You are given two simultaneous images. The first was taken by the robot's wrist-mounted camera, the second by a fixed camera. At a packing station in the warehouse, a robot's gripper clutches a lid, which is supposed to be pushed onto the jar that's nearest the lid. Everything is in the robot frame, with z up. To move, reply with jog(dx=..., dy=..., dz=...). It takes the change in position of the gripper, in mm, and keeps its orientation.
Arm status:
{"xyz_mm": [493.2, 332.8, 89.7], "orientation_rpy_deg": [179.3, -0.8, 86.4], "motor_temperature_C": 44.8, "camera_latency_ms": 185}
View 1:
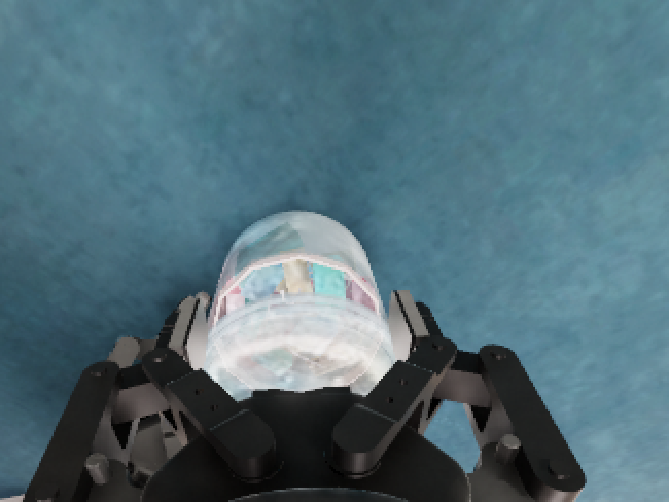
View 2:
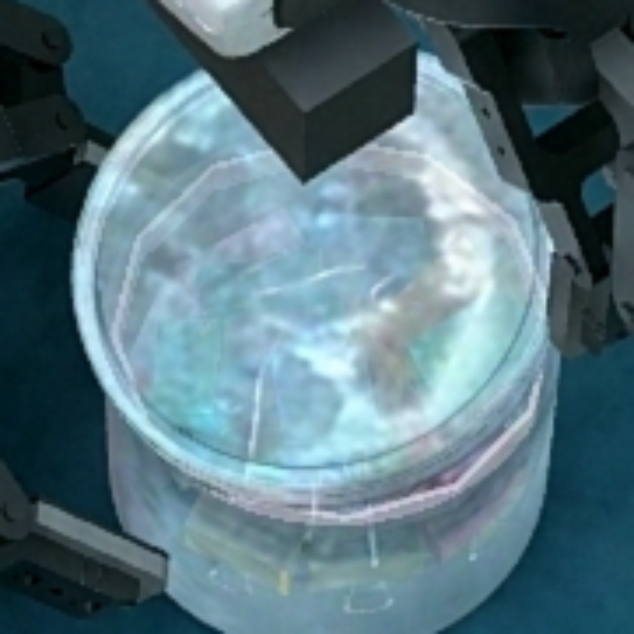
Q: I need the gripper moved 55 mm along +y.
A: jog(dx=0.0, dy=55.0, dz=0.0)

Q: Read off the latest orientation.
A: [179.3, -0.8, 86.4]
